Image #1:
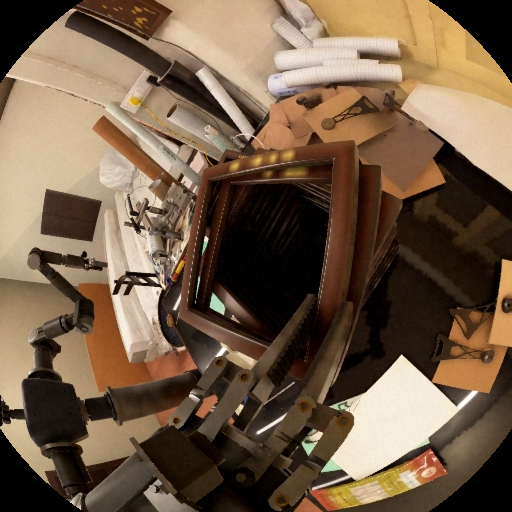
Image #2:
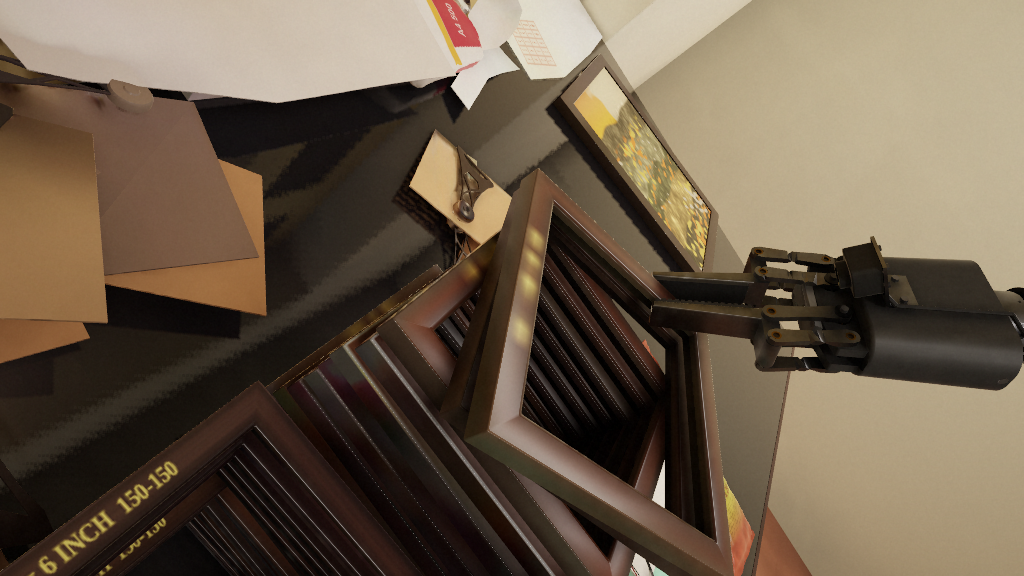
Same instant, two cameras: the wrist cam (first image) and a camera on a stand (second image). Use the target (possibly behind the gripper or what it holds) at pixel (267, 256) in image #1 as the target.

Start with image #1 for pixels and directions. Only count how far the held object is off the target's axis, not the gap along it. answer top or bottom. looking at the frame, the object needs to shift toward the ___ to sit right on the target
bottom
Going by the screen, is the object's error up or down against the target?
The error is up on the screen.
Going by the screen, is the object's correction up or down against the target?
The correction is down on the screen.
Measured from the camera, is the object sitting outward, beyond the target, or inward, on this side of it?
Outward
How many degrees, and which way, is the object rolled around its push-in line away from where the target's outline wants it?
4° counterclockwise.
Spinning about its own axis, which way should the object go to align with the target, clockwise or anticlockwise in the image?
It should go clockwise.
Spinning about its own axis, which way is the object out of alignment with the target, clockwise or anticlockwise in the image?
It's out anticlockwise.
